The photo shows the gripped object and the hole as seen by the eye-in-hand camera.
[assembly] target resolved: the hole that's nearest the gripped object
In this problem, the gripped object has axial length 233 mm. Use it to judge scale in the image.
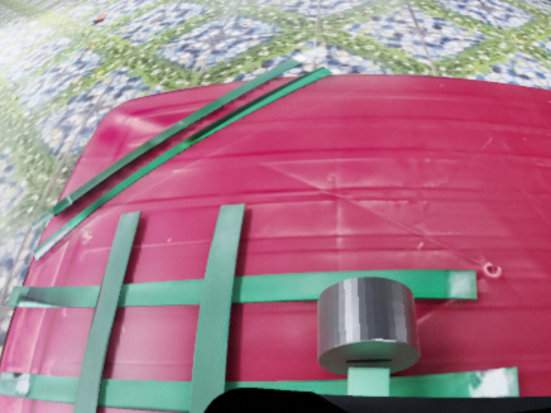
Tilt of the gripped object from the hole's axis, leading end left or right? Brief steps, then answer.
Leading end at (369, 368)
10 mm back along its center line: (368, 392)
If it were straight, that would be at (370, 392)
The difference has a component of 1.7 px left
At about 2.64 px/mm, that's 1.7 / 2.64 = 0.6 mm
Its back end leans asin(0.6 / 10) = 3° that way, so its leading end points right
Answer: Right
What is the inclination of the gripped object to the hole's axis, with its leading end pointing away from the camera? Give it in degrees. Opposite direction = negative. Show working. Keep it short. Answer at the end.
If it were straight, the gripped object would be seen about 71° from end-on
It's seen about 71° from end-on
Its back end leans 71 - 71 = 0°
Answer: 0
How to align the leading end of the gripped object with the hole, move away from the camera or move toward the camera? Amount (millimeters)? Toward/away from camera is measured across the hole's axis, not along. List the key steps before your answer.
Leading end at (369, 368), hole at (369, 360)
Gap along the axis ≈ 4.5 mm
Pushed straight in, it lands at (368, 357)
Its miss has a component of 3.6 px toward the camera
Scale that way ≈ 0.88 px/mm
Offset = 3.6 / 0.88 = 4.1 mm
Answer: Away, 4.1 mm
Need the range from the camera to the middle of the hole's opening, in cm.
16.4 cm
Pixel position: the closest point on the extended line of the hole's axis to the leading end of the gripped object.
(369, 371)
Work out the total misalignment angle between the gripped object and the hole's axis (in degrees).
4 degrees
